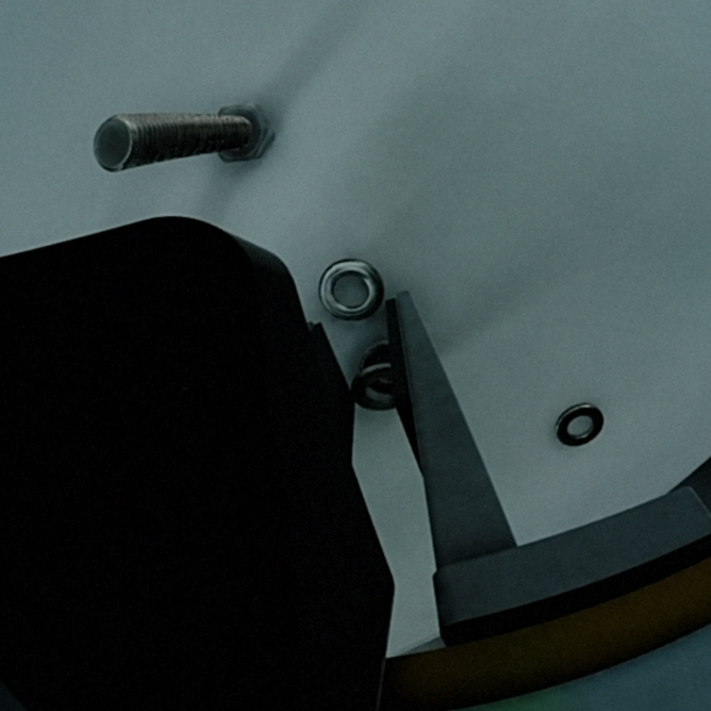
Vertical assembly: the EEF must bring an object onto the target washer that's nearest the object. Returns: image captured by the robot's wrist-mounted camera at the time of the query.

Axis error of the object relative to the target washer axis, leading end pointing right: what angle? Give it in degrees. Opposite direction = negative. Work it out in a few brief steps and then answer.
Leading end at [382, 386]
10 mm back along its center line: [386, 411]
If it were straight, that would be at [380, 405]
The difference has a component of 6.4 px right
At about 3.47 px/mm, that's 6.4 / 3.47 = 1.8 mm
Its tail end leans asin(1.8 / 10) = 10° that way, so its leading end points left
Answer: -10
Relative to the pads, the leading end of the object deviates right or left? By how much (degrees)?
Can't tell exactly from this view: somewhere between 15 deg left and 24 deg right. I'd look again from closer, or from another side.
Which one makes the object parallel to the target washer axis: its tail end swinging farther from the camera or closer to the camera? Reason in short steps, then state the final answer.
If it were straight, the object would be seen about 33° from end-on
It's seen about 47° from end-on
Its tail end leans 47 - 33 = 14° farther from the camera, so its leading end points closer to the camera
Answer: Closer
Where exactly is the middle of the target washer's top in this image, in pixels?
[389, 370]
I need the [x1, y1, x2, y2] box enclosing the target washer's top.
[359, 343, 419, 395]
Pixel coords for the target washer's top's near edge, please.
[392, 343]
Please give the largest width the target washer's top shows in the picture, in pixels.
61 px
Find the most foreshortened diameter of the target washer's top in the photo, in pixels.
52 px
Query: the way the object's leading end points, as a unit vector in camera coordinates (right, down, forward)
[-0.14, -0.74, 0.66]
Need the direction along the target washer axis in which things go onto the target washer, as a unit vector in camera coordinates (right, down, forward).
[0.02, -0.57, 0.82]
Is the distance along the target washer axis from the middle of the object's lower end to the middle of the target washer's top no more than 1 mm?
No
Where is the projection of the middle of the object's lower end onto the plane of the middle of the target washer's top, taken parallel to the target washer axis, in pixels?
[384, 370]
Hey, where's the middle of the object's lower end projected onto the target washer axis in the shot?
[388, 385]
